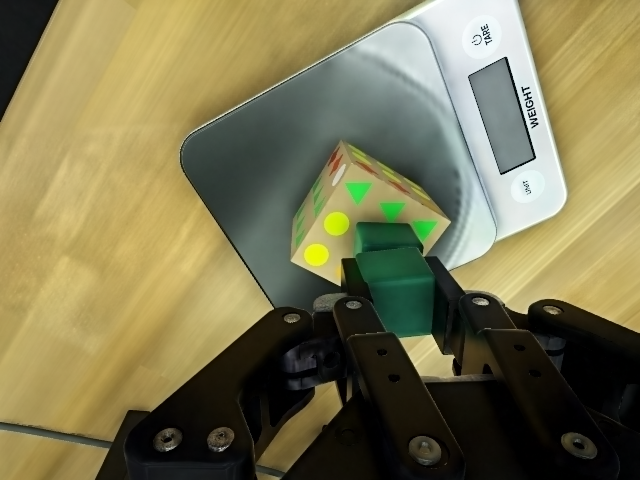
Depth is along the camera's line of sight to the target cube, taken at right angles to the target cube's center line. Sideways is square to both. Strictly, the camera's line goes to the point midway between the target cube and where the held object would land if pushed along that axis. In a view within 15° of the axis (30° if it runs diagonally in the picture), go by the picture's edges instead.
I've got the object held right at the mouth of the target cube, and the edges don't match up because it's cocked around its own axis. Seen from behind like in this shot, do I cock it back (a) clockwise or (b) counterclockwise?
a
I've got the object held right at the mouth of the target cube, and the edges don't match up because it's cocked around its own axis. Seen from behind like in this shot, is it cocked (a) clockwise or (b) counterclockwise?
b
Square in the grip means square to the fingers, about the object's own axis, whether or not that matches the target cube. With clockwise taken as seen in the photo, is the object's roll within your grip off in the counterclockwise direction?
Yes
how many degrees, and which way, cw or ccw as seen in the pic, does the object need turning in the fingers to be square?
5° cw
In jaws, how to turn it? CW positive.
+5°
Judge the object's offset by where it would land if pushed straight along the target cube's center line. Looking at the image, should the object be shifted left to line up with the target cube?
No
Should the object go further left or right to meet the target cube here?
right
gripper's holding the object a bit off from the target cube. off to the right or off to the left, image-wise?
to the left
